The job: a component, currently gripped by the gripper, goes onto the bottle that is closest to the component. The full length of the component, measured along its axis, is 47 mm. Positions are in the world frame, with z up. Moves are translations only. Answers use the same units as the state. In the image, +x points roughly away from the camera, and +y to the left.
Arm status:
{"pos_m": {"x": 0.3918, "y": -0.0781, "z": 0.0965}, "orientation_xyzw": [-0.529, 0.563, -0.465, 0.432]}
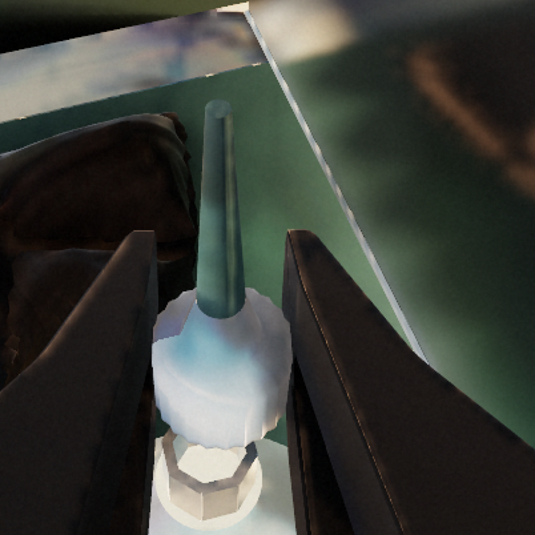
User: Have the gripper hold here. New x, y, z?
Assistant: {"x": 0.3918, "y": -0.0781, "z": 0.0965}
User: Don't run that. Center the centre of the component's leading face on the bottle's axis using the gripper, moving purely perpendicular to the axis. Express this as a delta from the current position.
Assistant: {"x": -0.0002, "y": 0.0014, "z": 0.0000}
